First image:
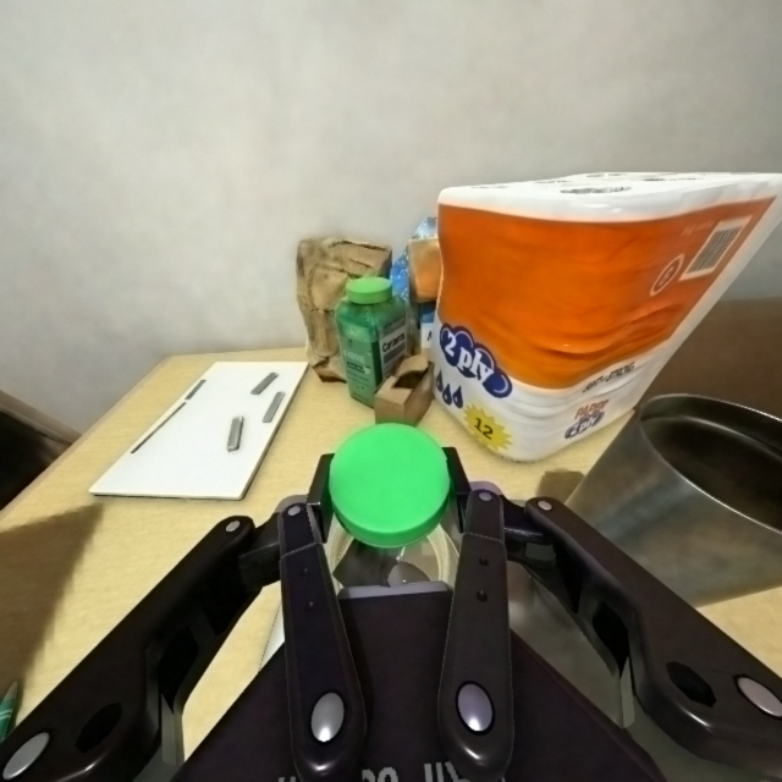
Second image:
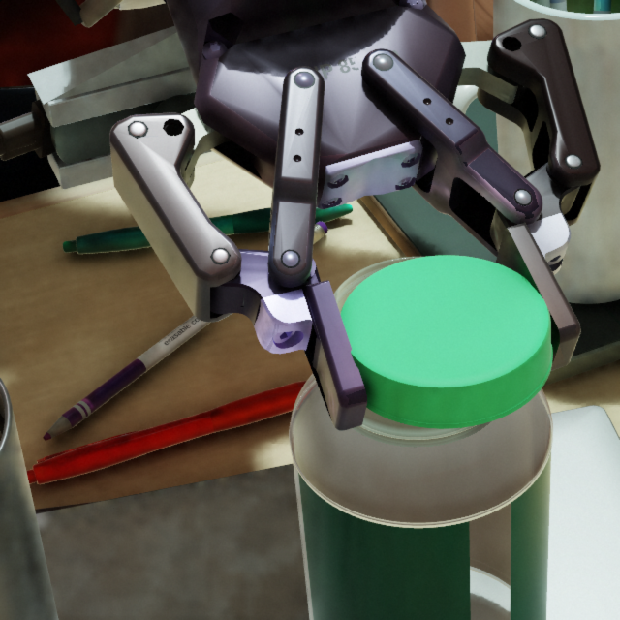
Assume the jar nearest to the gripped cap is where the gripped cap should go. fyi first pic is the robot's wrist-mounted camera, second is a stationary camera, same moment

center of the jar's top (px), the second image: [415, 309]
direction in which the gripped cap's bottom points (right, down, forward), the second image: [0.07, 0.78, 0.63]
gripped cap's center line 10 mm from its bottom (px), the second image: [443, 327]
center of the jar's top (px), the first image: [387, 547]
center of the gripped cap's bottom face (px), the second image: [444, 355]
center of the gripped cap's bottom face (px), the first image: [389, 483]
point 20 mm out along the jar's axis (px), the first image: [385, 527]
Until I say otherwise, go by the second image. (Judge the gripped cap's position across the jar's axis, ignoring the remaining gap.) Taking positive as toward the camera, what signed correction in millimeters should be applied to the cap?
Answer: -26.4 mm
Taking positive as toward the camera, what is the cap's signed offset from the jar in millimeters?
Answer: +26.4 mm
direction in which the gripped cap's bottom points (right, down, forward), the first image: [0.03, 0.76, 0.65]
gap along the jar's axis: 5.0 mm
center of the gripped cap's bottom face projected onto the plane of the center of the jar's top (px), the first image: [390, 488]
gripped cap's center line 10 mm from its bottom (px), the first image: [389, 472]
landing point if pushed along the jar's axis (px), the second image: [445, 369]
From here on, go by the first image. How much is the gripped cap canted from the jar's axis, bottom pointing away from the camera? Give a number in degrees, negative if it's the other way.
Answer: 0
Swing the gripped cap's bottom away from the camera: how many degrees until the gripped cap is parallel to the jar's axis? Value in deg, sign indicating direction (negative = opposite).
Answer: 0
